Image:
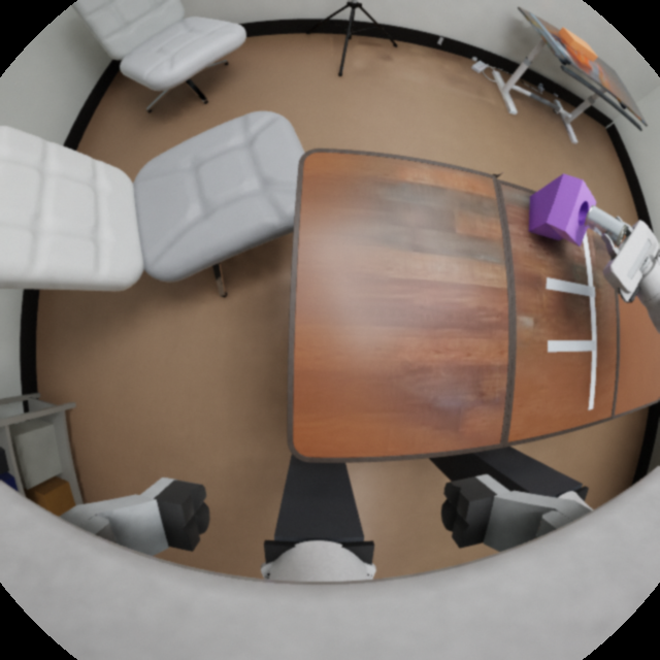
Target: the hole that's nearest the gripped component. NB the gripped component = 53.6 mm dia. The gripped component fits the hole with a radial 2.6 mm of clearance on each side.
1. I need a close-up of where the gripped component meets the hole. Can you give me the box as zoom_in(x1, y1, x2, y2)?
zoom_in(550, 160, 660, 270)
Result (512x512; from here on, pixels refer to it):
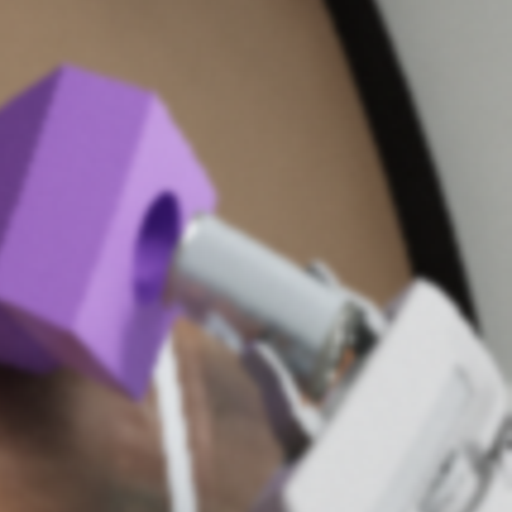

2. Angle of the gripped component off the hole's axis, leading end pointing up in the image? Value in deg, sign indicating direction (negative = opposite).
6

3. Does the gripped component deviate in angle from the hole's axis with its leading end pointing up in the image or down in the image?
up

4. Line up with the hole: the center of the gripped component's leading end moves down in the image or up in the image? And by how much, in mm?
Can't tell exactly from this view: probably between 5.0 mm up and 6.0 mm down. I'd look again from closer, or from another side.

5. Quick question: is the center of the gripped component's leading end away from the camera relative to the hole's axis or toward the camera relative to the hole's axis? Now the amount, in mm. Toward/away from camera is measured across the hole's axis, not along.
Can't tell exactly from this view: probably between 23.0 mm toward and 4.0 mm away. A closer look or another angle would help.

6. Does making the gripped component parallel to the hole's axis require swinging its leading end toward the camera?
no
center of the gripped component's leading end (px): (185, 259)
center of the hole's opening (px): (157, 248)
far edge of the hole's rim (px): (176, 257)
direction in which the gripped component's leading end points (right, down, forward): [-0.41, -0.62, 0.67]

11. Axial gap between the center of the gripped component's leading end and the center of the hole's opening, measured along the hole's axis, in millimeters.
Hard to tell from this far: probably 0 to 41 mm. A closer look would settle it.
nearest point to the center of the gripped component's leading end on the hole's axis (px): (185, 261)
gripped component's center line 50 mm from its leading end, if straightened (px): (272, 300)
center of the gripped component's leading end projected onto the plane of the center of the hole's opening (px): (157, 247)
